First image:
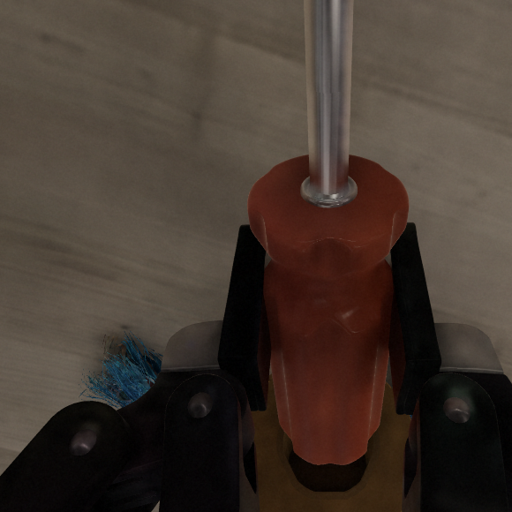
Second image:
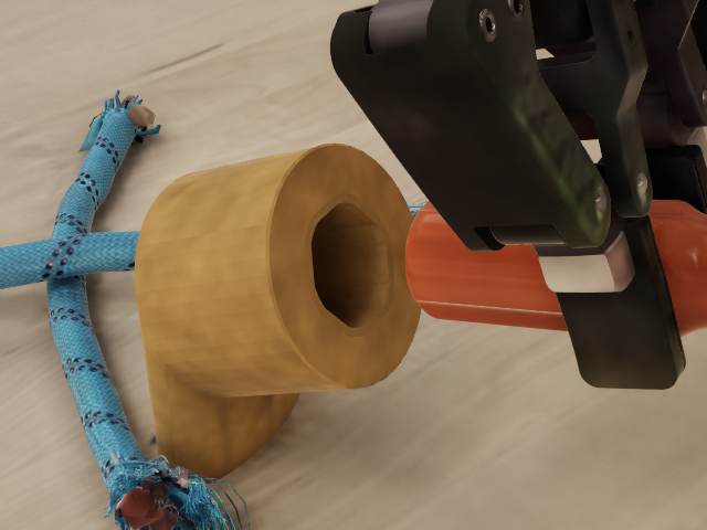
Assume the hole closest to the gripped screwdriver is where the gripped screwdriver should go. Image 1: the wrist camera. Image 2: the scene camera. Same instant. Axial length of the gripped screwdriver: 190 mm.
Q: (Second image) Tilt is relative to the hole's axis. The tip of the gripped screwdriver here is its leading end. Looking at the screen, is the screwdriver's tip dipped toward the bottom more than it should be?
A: No
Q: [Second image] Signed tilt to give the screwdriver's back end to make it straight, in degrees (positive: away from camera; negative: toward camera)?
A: -6°
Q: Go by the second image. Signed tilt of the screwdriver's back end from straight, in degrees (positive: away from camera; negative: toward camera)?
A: +6°
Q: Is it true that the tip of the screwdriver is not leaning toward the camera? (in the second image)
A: No
